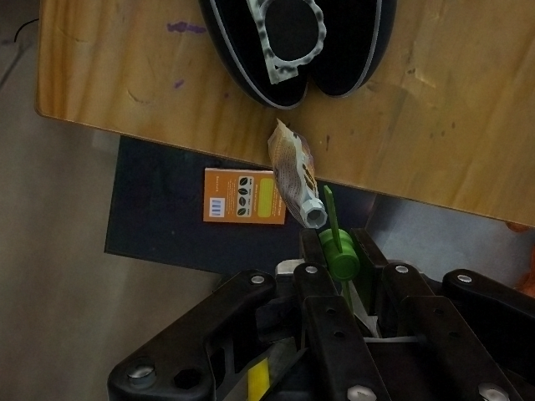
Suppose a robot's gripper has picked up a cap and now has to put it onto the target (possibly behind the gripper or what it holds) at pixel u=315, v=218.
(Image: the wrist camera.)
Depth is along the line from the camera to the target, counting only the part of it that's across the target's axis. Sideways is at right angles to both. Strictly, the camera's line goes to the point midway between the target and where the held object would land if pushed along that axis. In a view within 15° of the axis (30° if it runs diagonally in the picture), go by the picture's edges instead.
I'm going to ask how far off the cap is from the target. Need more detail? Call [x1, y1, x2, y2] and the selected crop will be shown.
[280, 170, 380, 270]
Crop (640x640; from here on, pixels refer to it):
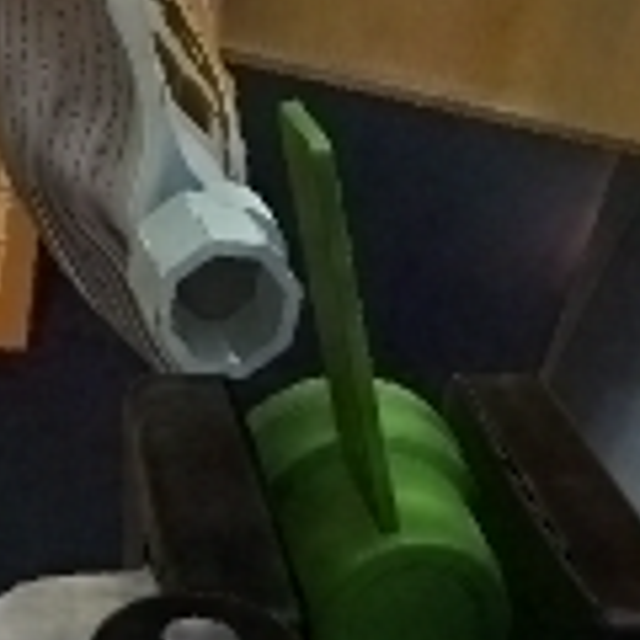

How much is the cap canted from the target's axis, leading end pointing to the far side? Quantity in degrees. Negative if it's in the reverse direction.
-1

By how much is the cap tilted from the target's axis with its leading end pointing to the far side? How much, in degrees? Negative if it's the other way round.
-1

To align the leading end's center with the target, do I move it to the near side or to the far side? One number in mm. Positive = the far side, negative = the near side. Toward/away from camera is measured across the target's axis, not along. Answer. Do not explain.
-3.0

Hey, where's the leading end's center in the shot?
(332, 490)

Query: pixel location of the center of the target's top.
(227, 310)

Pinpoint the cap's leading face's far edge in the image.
(388, 587)

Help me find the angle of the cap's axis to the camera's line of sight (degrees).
31

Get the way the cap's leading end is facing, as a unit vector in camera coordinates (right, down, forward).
[-0.10, -0.33, 0.94]

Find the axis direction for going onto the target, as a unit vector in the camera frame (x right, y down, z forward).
[-0.09, -0.32, 0.94]

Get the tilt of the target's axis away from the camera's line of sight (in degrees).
25

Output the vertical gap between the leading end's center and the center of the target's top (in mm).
28.3

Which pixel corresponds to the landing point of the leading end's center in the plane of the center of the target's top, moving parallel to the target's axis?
(245, 338)
